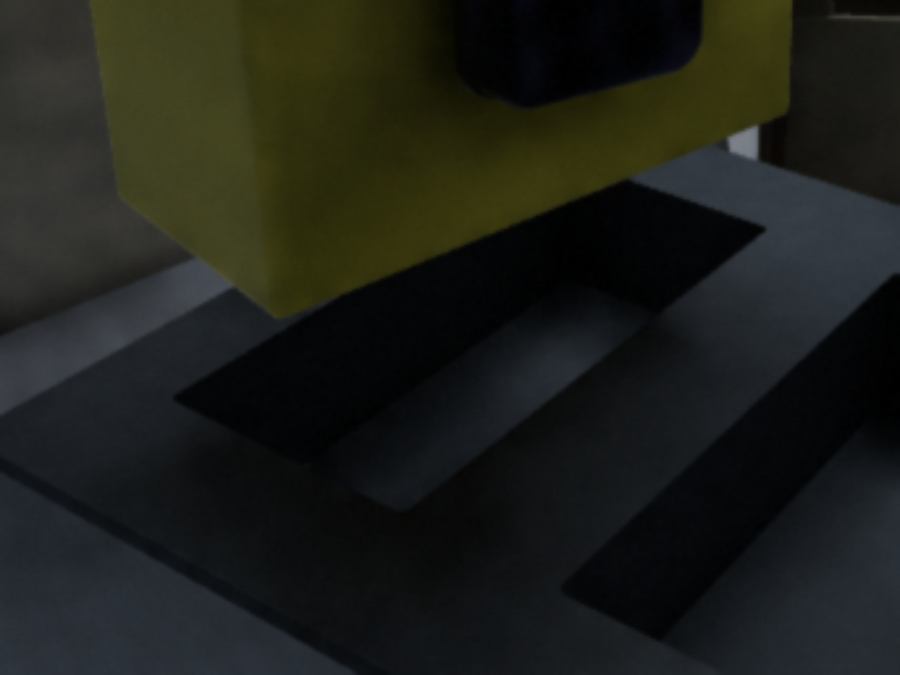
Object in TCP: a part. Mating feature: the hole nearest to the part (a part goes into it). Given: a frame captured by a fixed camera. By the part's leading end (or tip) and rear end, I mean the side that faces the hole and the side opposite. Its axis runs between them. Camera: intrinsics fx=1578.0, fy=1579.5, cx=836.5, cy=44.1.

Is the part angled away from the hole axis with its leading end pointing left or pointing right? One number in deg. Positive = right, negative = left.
0
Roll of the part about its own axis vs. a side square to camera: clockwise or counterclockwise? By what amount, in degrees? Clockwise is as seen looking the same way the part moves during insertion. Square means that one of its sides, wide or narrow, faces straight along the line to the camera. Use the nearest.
counterclockwise, 34°
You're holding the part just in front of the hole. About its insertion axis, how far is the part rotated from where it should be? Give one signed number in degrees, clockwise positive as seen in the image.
+13°
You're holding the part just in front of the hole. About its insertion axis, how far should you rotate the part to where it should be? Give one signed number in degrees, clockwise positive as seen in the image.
-13°
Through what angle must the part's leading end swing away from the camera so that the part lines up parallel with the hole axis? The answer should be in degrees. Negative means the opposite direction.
1
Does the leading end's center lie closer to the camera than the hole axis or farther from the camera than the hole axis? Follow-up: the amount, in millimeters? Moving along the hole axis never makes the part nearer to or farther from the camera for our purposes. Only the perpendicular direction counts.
closer, 5.4 mm
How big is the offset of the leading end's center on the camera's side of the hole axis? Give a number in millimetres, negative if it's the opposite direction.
5.4
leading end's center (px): (479, 154)
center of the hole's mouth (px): (500, 304)
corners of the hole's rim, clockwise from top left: (168, 398), (568, 159), (769, 228), (402, 514)
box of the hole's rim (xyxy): [168, 159, 769, 514]
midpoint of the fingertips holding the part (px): (462, 31)
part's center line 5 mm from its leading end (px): (477, 107)
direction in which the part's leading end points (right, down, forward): [-0.04, 0.92, 0.38]
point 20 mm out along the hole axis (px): (494, 133)
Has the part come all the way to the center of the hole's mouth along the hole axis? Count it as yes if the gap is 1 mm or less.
no
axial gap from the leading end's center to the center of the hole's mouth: 20.5 mm
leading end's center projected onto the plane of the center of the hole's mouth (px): (486, 334)
